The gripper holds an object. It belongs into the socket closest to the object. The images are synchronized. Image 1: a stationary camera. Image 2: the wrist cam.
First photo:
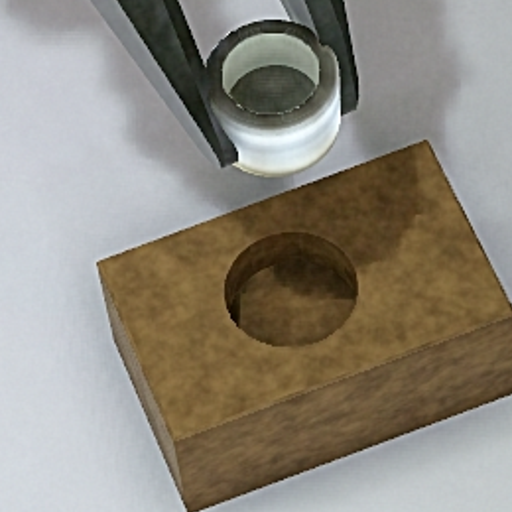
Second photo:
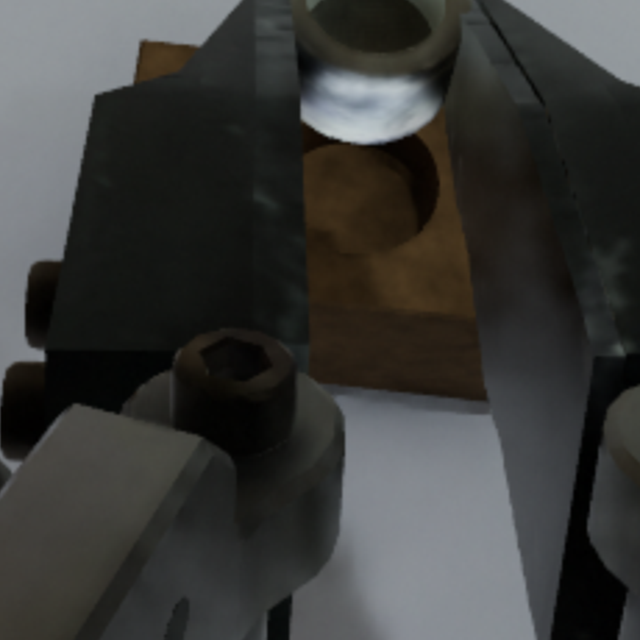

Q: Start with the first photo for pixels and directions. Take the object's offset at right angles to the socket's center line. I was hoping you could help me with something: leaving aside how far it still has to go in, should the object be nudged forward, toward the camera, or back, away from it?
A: forward
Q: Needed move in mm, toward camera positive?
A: 5 mm
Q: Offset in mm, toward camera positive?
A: -5 mm
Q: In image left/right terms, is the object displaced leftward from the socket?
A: No
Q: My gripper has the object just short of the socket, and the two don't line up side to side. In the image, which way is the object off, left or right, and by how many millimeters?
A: Right, 1 mm
